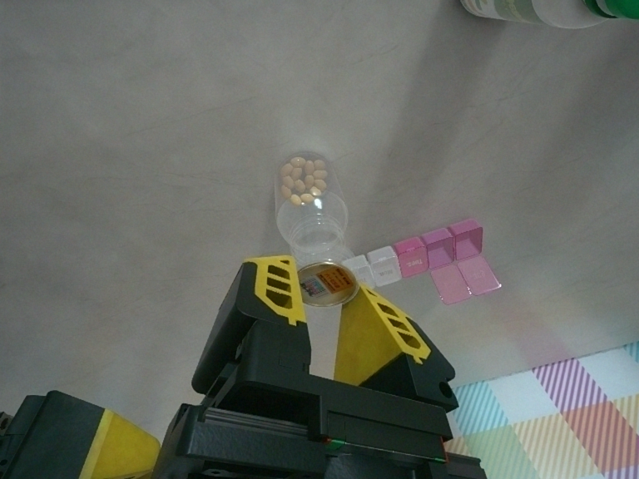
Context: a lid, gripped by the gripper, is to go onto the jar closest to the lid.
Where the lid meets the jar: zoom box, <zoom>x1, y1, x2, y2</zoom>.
<zoom>260, 190, 370, 300</zoom>
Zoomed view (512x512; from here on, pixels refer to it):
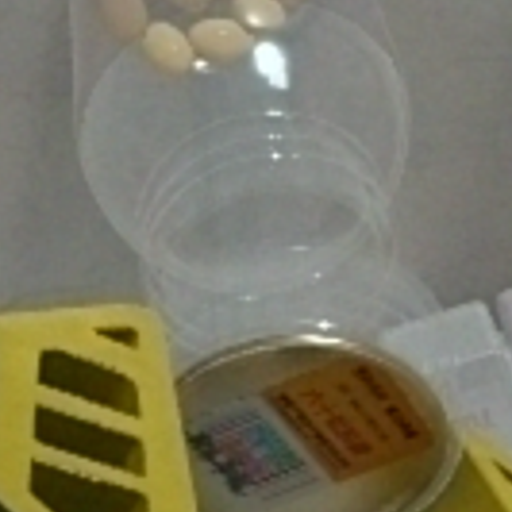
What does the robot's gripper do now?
Swing the lid's rear end 5.9° to the right, pivoting on its leading end. Move the lid 1.6 mm further from the camera. Then guide it straight on.
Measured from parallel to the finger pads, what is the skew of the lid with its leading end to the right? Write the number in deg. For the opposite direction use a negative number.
-1.4
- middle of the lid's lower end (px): (292, 356)
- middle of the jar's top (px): (275, 281)
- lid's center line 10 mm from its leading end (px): (295, 417)
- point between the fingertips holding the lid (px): (280, 394)
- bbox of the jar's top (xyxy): [148, 182, 399, 370]
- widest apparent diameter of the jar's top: 253 px
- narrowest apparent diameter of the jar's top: 185 px
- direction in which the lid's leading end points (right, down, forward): [-0.03, -0.64, 0.77]
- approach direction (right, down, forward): [-0.13, -0.64, 0.76]
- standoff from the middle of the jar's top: 15.8 mm
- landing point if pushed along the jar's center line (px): (275, 272)
